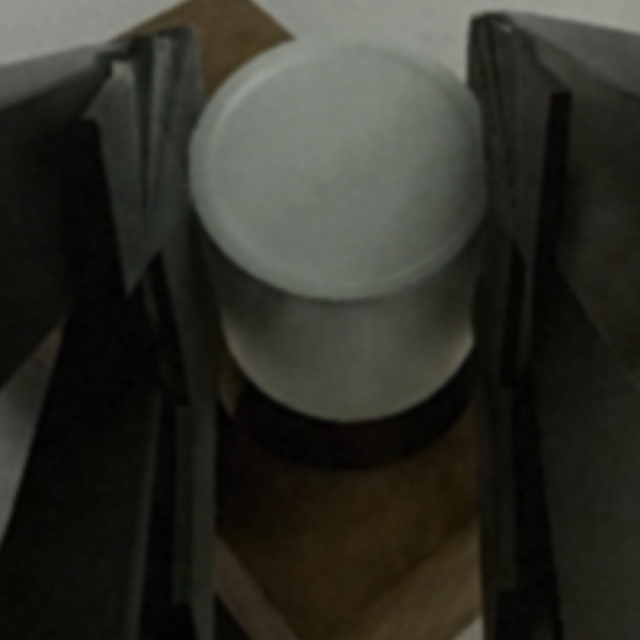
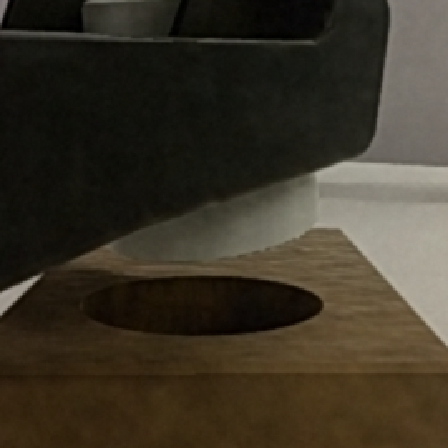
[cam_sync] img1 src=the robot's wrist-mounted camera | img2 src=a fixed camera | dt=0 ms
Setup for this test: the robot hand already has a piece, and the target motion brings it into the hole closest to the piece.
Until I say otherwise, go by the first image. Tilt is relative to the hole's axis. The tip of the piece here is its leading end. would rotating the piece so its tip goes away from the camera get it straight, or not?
no
